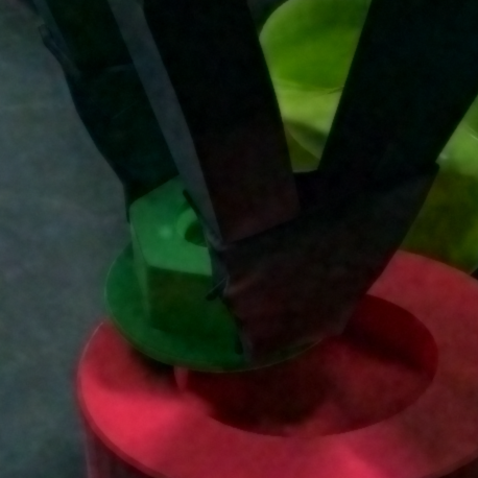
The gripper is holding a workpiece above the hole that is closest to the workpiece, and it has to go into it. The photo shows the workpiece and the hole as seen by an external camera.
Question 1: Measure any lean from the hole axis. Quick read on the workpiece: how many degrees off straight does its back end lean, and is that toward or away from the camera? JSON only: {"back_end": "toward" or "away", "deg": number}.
{"back_end": "toward", "deg": 8}

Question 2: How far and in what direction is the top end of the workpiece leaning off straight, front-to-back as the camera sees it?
8° toward the camera

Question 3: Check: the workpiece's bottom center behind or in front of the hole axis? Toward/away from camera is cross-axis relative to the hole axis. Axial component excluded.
Behind

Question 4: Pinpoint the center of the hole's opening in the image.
(305, 358)

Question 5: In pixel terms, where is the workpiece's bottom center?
(228, 291)

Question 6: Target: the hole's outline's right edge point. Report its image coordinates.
(437, 349)

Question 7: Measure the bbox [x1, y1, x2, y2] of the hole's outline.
[174, 287, 438, 437]

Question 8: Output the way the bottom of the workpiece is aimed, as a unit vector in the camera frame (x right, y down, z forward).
[0.07, 0.76, 0.64]

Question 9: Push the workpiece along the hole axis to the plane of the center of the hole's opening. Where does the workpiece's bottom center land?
(231, 319)
